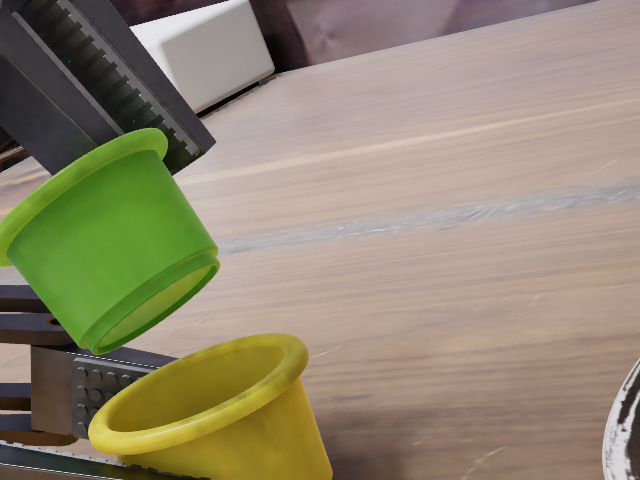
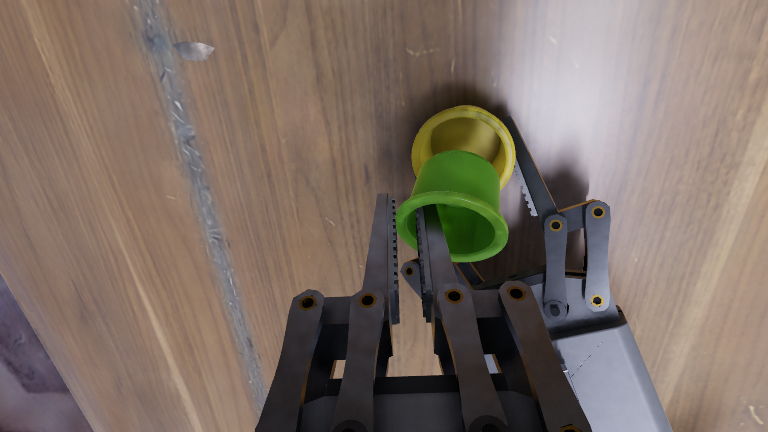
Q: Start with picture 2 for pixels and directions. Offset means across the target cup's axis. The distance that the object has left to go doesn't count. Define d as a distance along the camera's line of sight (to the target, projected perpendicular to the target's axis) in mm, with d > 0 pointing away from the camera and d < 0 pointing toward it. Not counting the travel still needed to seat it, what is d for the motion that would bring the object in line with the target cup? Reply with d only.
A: -1.8

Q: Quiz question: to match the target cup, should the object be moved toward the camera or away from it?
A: Toward it

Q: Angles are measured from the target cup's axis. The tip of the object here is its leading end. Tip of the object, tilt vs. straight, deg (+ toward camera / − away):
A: 26°

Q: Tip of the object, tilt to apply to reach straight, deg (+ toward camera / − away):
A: -26°

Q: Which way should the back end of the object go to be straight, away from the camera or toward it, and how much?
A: Toward the camera, 26 degrees.
